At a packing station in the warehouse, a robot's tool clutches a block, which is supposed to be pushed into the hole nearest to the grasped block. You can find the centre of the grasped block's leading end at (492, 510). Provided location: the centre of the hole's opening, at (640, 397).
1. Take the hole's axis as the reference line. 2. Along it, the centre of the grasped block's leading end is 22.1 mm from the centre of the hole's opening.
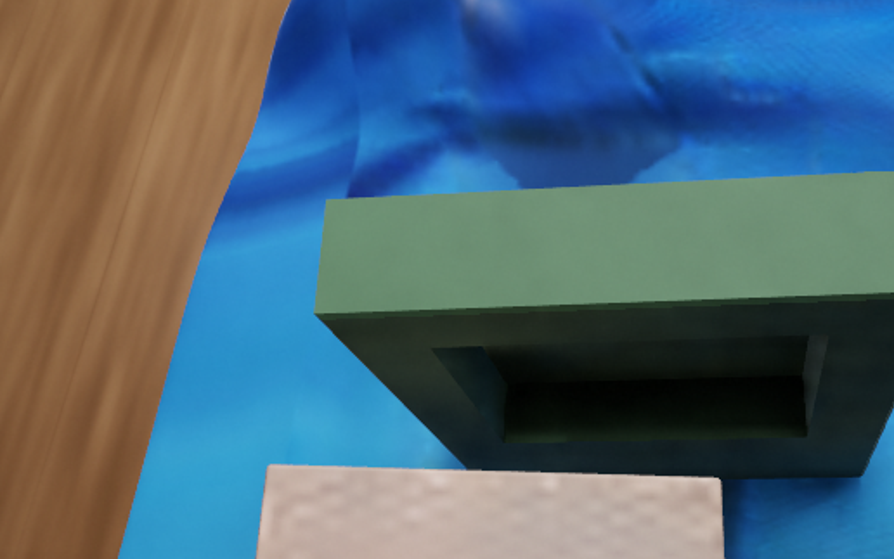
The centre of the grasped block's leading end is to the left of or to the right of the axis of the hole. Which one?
left

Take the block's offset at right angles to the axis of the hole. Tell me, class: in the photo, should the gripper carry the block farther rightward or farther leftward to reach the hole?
It should carry it farther rightward.

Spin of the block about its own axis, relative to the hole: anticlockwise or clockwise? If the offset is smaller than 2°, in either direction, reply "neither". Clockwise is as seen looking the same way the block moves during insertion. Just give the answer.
clockwise

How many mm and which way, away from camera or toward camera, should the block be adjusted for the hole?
15.7 mm away from the camera.

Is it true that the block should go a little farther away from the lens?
Yes

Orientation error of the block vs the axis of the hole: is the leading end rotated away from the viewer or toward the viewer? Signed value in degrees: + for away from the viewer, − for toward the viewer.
0
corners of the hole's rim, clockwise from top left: (429, 347), (829, 334), (807, 437), (504, 443)
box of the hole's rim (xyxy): [429, 334, 829, 443]
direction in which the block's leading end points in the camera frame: [0.02, -0.91, 0.41]
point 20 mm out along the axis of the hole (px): (642, 517)
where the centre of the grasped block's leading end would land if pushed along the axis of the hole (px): (497, 369)
